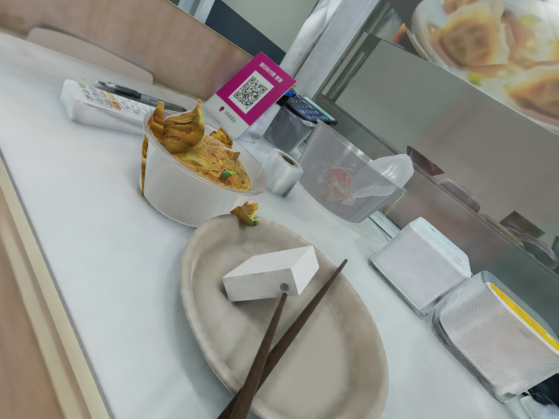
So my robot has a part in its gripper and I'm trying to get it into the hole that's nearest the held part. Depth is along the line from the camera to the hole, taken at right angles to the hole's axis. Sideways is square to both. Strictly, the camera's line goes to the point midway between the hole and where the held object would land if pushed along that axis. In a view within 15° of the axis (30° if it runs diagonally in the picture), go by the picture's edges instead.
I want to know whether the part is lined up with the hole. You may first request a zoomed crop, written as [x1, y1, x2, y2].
[230, 250, 330, 350]
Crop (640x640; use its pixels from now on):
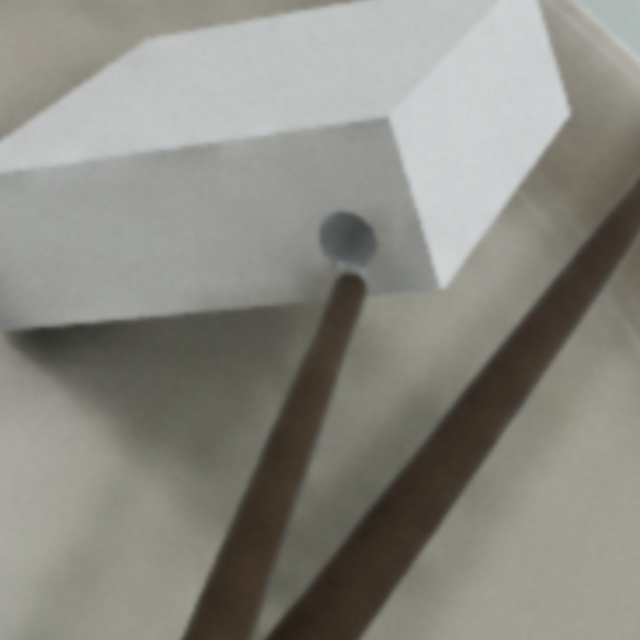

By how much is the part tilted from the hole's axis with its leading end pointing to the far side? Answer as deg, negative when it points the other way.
+7

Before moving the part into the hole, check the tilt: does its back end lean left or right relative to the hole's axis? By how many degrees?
right, 10 degrees

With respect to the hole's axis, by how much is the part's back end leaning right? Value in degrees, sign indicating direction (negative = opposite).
+10

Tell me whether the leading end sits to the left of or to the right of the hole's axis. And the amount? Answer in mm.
right, 3.4 mm

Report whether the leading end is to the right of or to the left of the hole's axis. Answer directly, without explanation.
right

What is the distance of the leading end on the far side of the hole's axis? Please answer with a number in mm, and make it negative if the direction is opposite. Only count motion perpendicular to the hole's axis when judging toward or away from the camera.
+2.4

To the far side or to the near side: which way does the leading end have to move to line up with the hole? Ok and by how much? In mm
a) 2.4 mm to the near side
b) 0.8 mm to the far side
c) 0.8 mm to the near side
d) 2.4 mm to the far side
a
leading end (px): x=353, y=282
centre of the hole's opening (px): x=347, y=240
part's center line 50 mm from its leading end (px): x=237, y=587
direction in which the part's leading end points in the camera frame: [0.21, -0.20, 0.96]
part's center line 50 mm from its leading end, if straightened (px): x=121, y=563
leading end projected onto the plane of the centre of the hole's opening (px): x=359, y=275
